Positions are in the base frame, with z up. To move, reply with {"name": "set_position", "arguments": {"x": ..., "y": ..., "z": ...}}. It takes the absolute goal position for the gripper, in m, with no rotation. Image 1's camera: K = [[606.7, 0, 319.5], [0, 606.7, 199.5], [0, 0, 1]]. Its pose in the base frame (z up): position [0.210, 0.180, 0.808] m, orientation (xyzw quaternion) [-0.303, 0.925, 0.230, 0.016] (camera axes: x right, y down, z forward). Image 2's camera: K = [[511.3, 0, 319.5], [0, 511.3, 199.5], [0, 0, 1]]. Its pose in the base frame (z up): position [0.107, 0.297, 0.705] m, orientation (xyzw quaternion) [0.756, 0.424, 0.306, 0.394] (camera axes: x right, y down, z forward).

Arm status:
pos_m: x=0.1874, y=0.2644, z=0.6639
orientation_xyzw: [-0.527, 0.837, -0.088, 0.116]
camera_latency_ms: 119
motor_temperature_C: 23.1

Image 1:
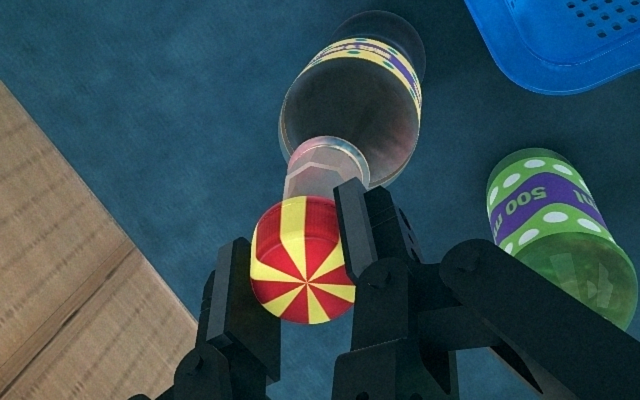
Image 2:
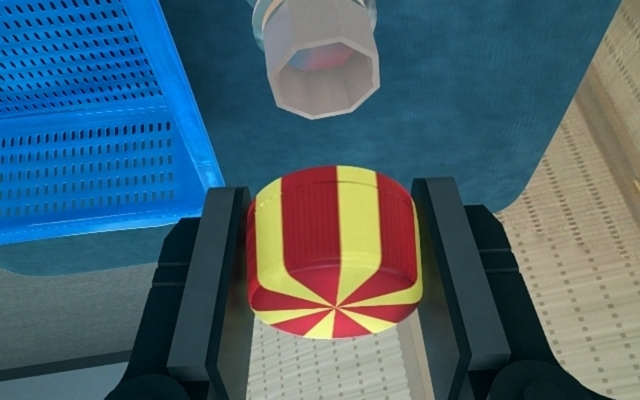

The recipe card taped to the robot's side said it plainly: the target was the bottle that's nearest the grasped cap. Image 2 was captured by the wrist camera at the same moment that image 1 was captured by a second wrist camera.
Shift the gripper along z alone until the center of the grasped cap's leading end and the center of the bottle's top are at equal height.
{"name": "set_position", "arguments": {"x": 0.1874, "y": 0.2644, "z": 0.6288}}
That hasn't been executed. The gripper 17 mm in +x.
{"name": "set_position", "arguments": {"x": 0.2044, "y": 0.2644, "z": 0.6639}}
